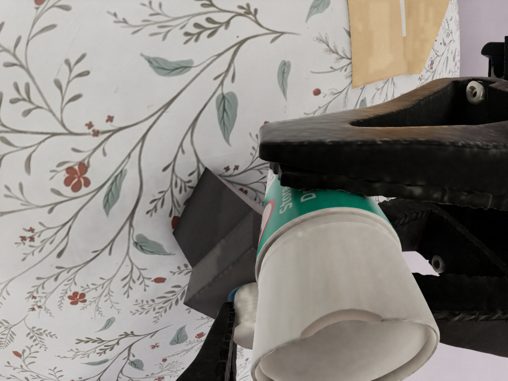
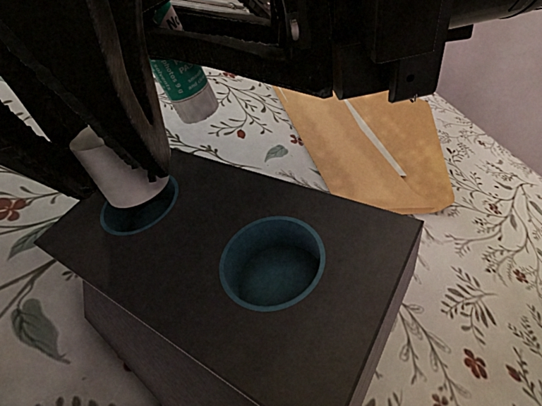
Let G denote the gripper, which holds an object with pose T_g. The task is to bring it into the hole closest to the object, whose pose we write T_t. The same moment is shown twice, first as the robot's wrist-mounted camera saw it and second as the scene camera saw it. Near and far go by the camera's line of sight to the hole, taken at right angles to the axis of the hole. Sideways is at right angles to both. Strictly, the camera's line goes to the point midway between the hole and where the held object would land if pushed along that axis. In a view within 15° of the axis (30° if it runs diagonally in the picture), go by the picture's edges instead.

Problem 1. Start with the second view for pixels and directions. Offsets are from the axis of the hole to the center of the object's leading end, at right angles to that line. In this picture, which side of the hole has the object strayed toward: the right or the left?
It has strayed toward the right.
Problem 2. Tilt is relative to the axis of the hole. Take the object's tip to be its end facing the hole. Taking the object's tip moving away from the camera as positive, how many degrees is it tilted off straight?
-6.3°
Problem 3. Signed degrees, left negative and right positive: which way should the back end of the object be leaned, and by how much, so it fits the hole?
-4.5°
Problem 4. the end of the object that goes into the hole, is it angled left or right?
left
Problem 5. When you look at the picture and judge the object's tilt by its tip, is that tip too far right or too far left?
The tip is too far left.
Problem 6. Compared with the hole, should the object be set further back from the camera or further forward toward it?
Further forward
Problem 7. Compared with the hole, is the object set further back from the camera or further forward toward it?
Further back
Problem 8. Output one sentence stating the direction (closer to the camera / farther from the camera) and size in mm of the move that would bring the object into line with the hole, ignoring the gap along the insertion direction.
Move it 3.6 mm closer to the camera.
